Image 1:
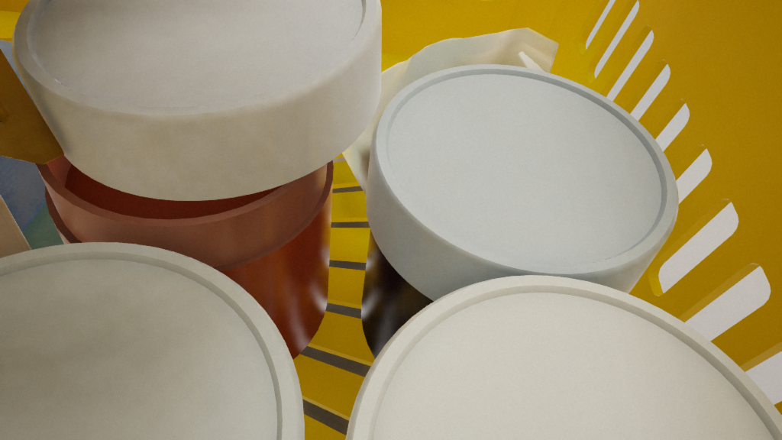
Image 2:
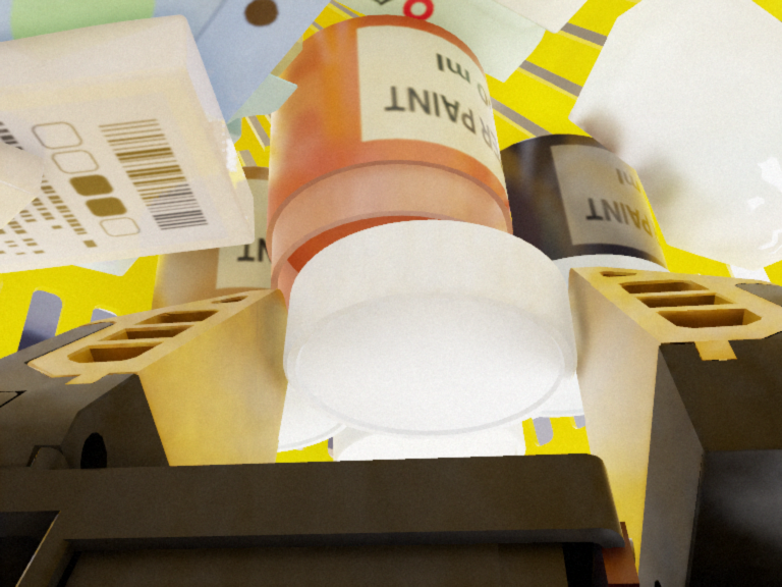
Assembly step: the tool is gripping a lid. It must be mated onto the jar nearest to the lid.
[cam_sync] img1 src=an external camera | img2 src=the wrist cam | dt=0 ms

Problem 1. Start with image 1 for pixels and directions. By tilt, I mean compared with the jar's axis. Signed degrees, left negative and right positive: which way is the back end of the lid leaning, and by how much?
-4.6°
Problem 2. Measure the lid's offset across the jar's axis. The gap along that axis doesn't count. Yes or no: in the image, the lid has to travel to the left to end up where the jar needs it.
Yes
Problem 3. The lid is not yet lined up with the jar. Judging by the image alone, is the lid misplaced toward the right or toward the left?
Toward the right
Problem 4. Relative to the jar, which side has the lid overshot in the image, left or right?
Right
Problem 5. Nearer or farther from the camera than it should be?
farther
